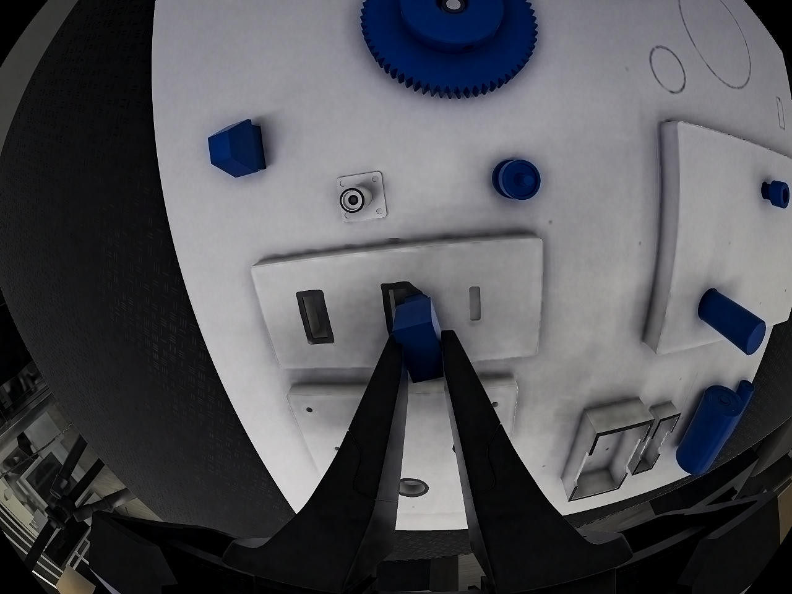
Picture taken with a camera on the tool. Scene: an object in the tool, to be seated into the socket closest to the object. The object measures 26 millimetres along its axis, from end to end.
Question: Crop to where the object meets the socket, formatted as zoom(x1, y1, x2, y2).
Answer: zoom(360, 270, 470, 380)
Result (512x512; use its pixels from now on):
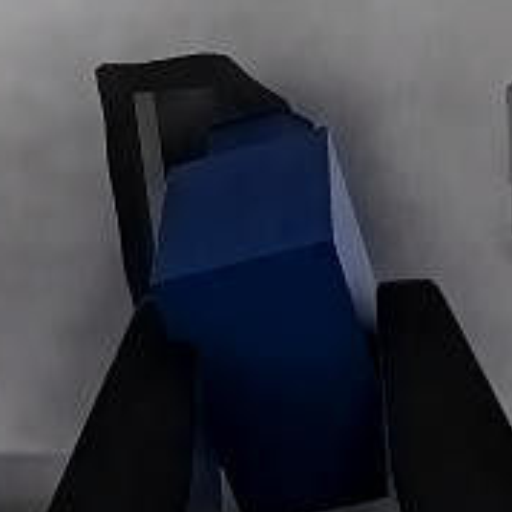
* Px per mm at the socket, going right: 12.0

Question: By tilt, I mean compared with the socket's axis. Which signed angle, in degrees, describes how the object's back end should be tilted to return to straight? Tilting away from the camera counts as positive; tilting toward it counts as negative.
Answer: -3°

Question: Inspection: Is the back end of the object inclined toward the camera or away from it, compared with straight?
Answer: The back end is inclined 3° away from the camera.
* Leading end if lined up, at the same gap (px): x=202, y=205
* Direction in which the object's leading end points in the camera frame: [0.07, -0.43, 0.90]
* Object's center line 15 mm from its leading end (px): x=287, y=301

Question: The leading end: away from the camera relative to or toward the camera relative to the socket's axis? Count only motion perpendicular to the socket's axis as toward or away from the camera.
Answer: Toward

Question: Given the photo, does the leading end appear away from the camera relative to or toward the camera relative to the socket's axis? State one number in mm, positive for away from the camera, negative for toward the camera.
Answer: -1.2
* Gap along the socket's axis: 2.5 mm
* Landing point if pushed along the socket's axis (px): x=289, y=189
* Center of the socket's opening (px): x=204, y=192

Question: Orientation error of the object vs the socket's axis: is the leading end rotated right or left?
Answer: Left

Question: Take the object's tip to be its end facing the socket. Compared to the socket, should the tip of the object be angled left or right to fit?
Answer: Right.
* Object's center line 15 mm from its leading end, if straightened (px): x=283, y=290
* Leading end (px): x=288, y=201
